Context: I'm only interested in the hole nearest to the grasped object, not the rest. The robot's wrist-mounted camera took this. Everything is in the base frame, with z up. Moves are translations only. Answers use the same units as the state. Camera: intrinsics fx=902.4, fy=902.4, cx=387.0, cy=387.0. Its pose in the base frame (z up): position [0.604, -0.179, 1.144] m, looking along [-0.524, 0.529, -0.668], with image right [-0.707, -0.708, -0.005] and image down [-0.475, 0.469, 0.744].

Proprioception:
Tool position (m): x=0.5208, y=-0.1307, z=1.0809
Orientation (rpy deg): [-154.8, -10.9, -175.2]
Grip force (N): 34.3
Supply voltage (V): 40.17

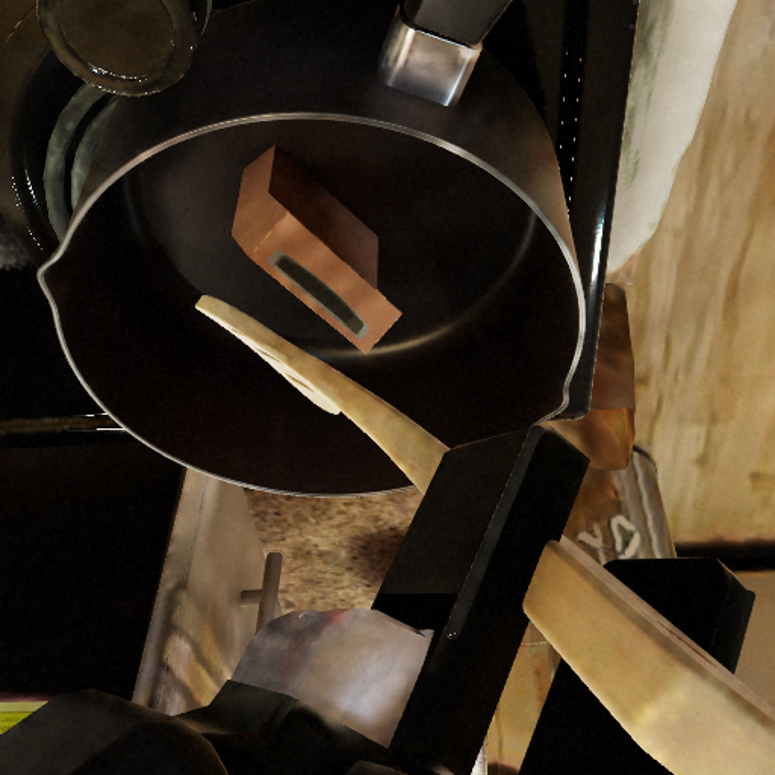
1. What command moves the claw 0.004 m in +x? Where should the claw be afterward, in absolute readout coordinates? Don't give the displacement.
x=0.5248, y=-0.1307, z=1.0809

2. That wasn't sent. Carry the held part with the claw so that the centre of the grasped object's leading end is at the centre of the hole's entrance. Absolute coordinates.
x=0.5074, y=-0.1560, z=1.0643
